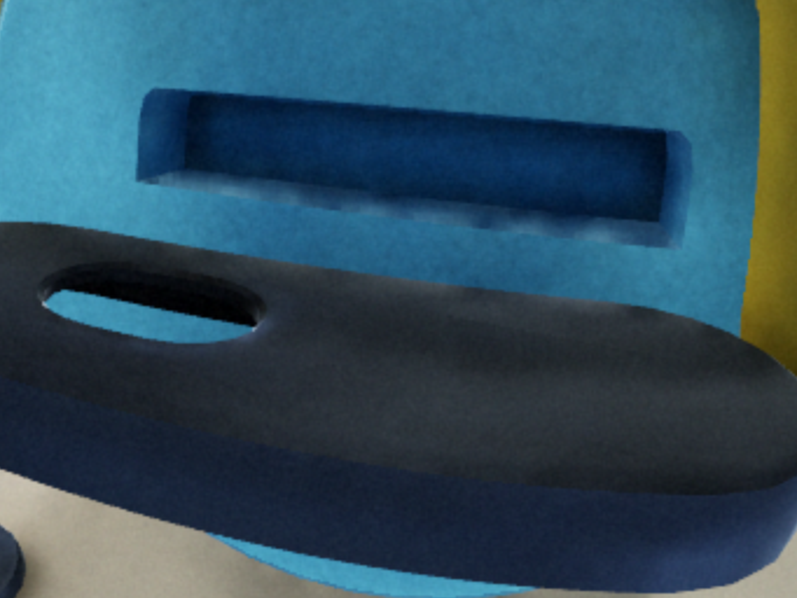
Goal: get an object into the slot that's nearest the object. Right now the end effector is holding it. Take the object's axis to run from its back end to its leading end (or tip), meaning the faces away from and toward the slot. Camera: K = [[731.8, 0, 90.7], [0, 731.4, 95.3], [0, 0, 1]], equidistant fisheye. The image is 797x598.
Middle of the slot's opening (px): (399, 163)
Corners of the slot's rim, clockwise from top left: (140, 86), (697, 132), (681, 250), (135, 182)
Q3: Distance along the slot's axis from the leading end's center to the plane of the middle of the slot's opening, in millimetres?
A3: Unclear from nearly end-on: roughly 25 to 36 mm. A look from the side would settle it.
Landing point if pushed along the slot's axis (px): (410, 210)
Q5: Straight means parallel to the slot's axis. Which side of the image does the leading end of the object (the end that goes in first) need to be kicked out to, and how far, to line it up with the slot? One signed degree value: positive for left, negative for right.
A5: -8°
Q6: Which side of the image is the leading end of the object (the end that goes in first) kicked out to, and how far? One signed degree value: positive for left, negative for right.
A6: 8°
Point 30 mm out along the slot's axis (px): (313, 232)
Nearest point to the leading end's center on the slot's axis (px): (324, 223)
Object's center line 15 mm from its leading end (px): (298, 427)
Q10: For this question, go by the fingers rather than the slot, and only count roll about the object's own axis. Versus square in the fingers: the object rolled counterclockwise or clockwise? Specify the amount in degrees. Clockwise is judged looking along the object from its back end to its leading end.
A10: Counterclockwise, 1 degree
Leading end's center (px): (341, 298)
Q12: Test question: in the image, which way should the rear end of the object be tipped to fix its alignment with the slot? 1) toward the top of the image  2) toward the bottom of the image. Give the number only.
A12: 1
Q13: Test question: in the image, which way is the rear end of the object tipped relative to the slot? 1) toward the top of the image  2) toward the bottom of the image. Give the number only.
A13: 2
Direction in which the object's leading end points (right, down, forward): [0.42, -0.09, 0.90]
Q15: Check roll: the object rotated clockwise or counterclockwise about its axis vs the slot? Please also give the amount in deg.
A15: Clockwise, 2 degrees
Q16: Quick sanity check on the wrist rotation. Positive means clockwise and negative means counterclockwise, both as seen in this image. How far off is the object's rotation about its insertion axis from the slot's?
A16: 2°
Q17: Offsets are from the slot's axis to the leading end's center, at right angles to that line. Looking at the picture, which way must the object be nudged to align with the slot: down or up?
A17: Up
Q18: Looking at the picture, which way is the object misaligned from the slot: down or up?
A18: Down
